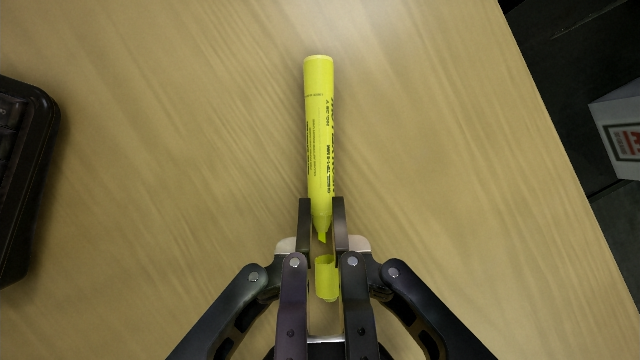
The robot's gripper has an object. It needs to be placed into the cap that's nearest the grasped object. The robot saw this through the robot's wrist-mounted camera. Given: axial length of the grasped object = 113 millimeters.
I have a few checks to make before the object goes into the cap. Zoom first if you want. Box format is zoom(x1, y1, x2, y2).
zoom(270, 190, 370, 290)
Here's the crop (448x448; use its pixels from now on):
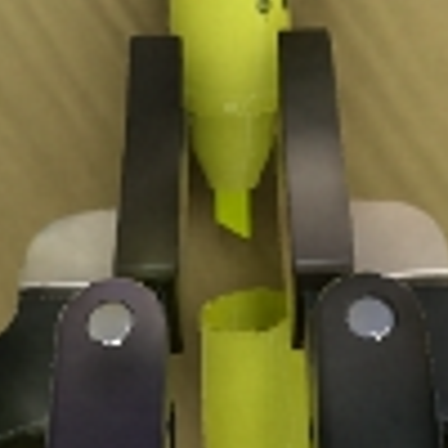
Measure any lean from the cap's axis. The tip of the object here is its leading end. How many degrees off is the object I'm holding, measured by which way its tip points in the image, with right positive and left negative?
-6°
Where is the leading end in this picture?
(240, 235)
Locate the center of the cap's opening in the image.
(248, 310)
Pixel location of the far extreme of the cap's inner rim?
(246, 292)
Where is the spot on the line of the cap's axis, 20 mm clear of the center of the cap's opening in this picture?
(232, 180)
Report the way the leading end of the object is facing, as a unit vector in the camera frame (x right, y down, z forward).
[0.02, 0.99, 0.12]
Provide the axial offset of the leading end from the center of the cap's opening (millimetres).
12 mm
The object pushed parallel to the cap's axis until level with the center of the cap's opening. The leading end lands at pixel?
(250, 315)
